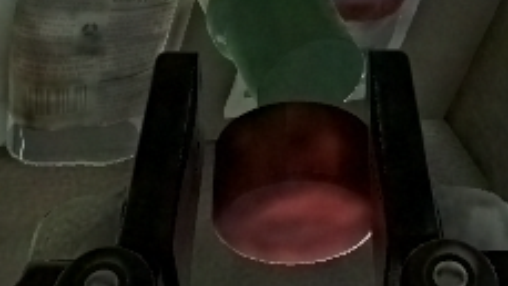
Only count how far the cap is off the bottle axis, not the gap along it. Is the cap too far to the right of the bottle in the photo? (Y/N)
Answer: N
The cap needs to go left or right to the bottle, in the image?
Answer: Right
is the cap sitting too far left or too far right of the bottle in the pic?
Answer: too far left
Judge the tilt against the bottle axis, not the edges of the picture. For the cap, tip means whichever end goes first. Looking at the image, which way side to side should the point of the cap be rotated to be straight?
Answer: Left
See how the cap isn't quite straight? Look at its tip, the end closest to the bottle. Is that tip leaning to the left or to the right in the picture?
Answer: Right
